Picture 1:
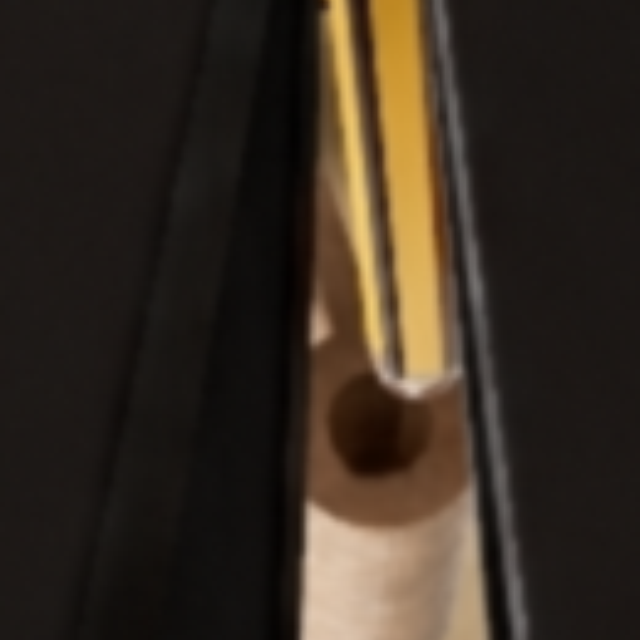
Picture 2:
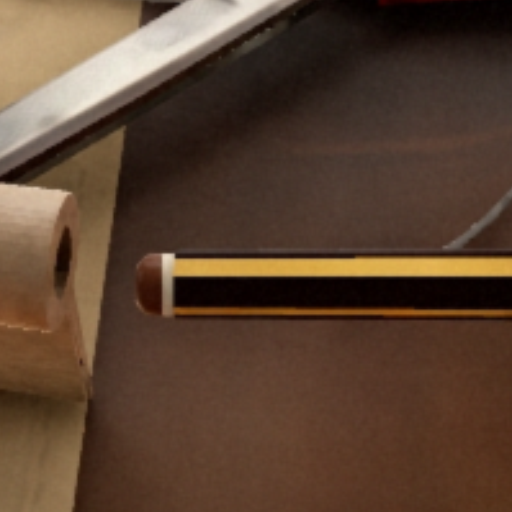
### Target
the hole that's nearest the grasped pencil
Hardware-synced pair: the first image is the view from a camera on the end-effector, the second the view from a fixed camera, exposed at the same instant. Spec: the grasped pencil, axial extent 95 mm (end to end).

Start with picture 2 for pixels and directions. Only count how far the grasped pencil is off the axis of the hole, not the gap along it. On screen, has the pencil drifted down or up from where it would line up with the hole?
Down

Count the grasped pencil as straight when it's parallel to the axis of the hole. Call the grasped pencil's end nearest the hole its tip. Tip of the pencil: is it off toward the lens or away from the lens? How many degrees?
Toward the lens, 2°

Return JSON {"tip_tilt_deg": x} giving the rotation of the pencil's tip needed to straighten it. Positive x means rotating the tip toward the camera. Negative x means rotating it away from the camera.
{"tip_tilt_deg": -2}

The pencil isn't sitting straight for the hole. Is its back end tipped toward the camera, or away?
Away

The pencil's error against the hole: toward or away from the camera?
Toward

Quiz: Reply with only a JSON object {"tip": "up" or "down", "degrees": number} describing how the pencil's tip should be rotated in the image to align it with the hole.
{"tip": "up", "degrees": 8}

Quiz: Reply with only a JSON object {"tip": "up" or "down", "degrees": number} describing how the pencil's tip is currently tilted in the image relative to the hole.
{"tip": "down", "degrees": 8}

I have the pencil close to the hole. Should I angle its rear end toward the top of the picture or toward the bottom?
Bottom
